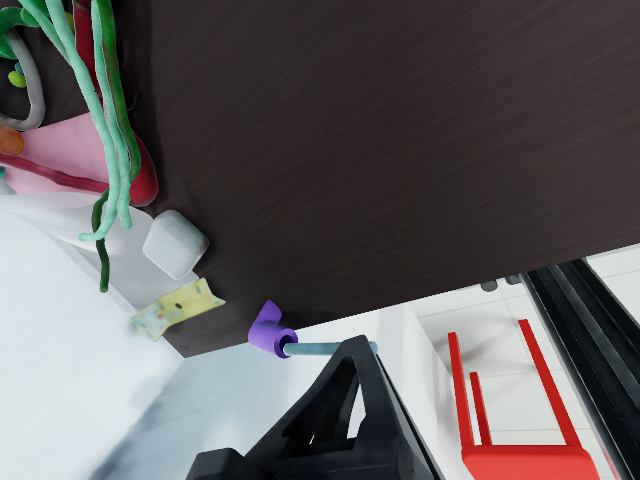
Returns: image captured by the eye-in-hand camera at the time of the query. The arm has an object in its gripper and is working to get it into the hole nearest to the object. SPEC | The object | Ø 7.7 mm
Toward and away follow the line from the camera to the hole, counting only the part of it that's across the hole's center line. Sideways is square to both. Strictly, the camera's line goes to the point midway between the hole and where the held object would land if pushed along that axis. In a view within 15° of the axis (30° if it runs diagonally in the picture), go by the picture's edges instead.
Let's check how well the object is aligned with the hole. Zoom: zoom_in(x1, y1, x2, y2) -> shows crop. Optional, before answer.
zoom_in(230, 280, 330, 380)
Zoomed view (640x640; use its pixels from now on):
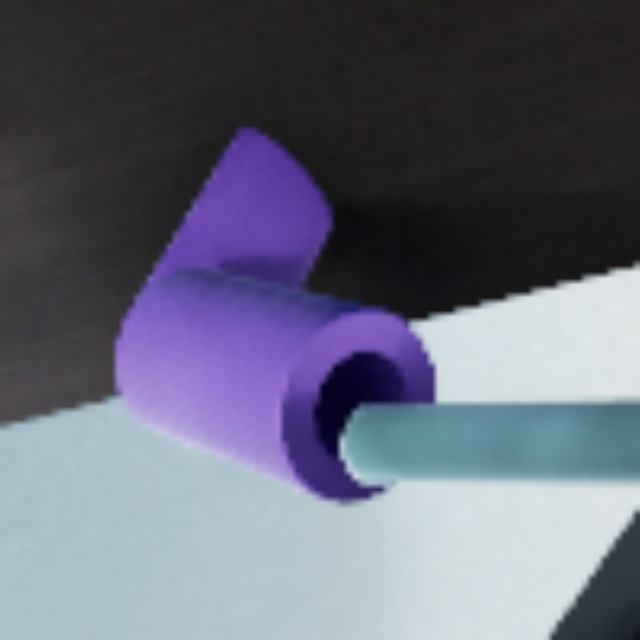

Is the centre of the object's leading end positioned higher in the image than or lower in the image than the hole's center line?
Lower

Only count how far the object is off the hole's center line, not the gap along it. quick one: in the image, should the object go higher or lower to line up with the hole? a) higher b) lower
a

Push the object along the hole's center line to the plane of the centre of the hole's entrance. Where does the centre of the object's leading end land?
[345, 435]

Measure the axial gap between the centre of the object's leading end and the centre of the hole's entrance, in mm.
4.8

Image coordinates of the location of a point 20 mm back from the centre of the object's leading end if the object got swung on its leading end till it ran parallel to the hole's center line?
[480, 482]

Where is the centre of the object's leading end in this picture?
[369, 443]

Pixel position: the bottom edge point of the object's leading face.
[361, 482]

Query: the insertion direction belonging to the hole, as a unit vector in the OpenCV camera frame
[-0.62, 0.10, 0.78]

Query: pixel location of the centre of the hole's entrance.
[361, 406]

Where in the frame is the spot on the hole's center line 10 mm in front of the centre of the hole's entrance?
[413, 423]

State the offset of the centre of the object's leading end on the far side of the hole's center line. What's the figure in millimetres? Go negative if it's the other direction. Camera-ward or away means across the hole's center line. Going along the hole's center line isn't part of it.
-0.8

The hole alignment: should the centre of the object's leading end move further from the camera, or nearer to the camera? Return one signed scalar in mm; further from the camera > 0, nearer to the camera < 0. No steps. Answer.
+0.8

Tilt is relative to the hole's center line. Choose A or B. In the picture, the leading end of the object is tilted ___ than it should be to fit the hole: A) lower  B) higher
A

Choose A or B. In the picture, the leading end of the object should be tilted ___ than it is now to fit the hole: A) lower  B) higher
B

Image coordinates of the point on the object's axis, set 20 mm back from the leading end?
[505, 442]

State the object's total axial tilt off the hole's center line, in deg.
13
